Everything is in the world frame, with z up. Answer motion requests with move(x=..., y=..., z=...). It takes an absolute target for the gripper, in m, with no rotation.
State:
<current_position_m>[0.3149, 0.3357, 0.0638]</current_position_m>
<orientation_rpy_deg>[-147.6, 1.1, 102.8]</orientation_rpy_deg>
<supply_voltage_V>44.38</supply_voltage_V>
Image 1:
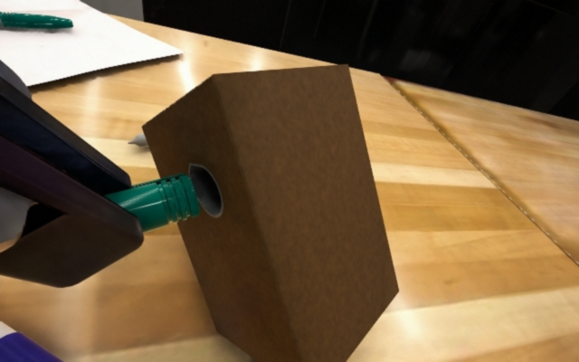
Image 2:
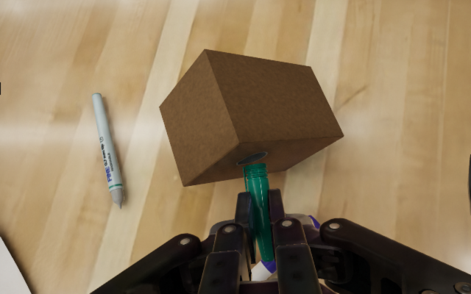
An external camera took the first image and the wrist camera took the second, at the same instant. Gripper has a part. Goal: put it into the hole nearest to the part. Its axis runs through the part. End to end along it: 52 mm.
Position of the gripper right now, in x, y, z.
[0.3149, 0.3357, 0.0638]
